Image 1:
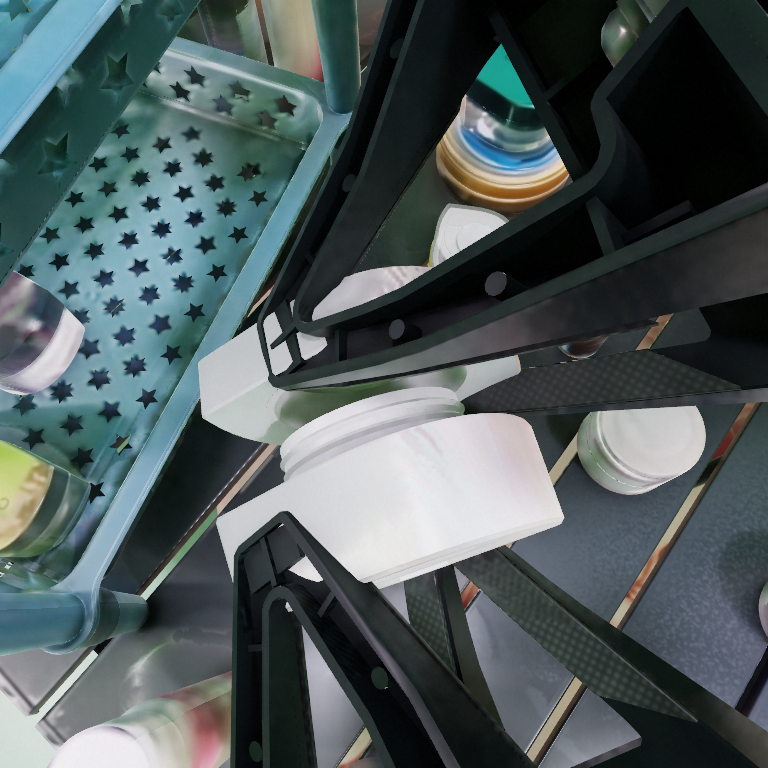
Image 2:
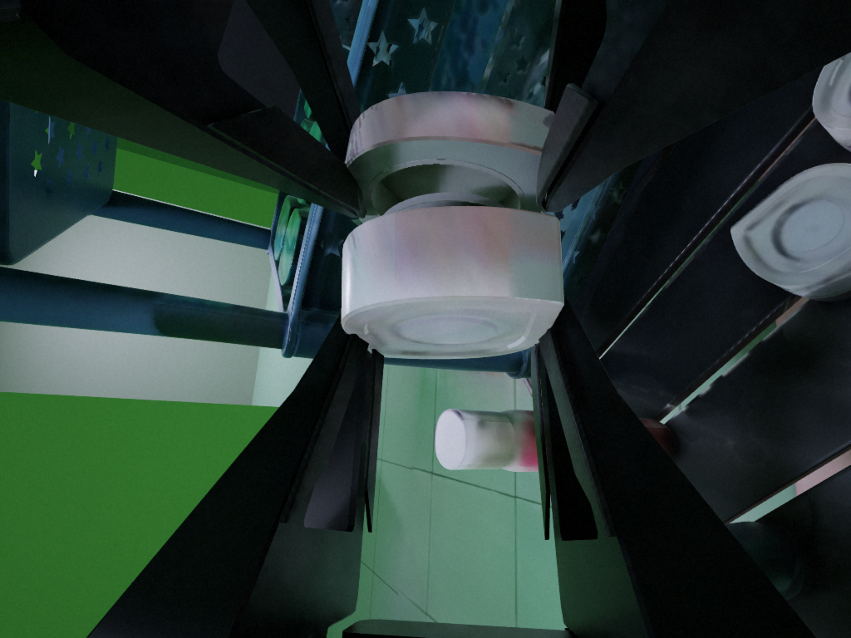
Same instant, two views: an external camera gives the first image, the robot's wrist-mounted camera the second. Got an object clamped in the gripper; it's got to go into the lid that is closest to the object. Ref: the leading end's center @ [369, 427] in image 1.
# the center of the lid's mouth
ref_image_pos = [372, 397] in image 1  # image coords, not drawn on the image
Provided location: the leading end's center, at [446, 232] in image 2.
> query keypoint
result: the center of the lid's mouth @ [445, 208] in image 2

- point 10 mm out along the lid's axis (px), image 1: [383, 445]
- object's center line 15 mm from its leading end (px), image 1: [394, 500]
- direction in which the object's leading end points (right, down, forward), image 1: [-0.31, -0.89, 0.32]
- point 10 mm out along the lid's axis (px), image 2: [442, 244]
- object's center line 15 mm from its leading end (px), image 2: [447, 285]
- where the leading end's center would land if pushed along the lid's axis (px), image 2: [447, 213]
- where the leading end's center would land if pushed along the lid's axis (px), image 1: [364, 402]
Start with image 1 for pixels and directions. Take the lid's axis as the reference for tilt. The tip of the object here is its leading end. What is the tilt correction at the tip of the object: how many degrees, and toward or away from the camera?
3° away from the camera
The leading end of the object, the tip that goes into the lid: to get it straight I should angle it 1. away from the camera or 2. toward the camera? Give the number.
1
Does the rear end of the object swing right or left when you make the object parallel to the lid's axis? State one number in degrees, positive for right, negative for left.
-6
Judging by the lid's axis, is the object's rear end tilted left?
no
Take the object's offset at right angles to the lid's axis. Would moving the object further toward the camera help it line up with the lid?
Yes
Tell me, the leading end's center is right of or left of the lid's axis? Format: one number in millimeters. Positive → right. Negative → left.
-1.7
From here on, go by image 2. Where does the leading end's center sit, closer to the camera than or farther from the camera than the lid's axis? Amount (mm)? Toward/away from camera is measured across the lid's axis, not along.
2.4 mm farther
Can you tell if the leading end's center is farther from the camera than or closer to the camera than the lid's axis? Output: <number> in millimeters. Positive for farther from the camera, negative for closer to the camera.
2.4
